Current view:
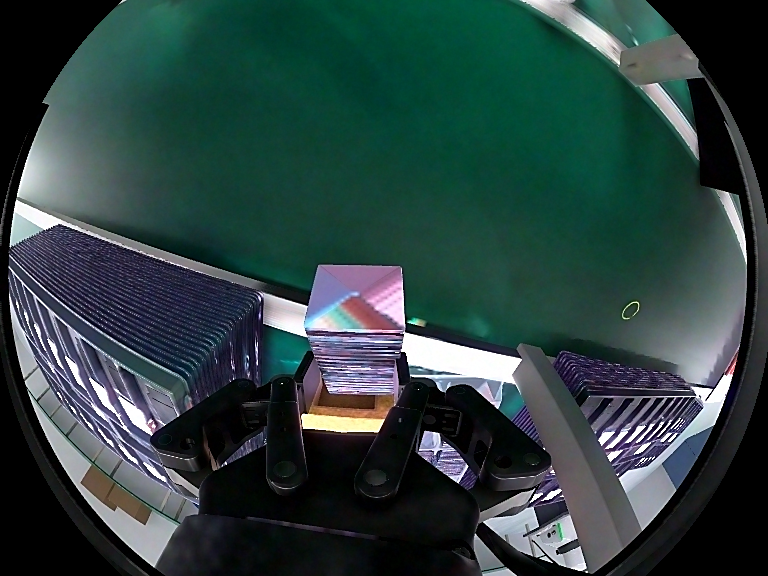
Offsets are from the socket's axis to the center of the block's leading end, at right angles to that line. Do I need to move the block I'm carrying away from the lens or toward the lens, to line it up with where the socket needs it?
I need to move it toward the lens.
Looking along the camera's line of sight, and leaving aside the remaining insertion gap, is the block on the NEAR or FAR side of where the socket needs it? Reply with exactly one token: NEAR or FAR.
FAR
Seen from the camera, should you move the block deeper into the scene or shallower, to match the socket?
Shallower
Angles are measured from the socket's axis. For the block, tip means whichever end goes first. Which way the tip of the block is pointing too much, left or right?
It points too much to the right.
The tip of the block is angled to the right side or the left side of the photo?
It is angled to the right side.
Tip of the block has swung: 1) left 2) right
2
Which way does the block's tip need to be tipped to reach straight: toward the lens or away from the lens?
Toward the lens, by 22.6°.
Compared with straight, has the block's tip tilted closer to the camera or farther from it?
Farther from the camera.
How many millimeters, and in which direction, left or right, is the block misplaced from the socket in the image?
14.6 mm, right
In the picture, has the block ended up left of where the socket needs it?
No
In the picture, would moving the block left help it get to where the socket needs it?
Yes
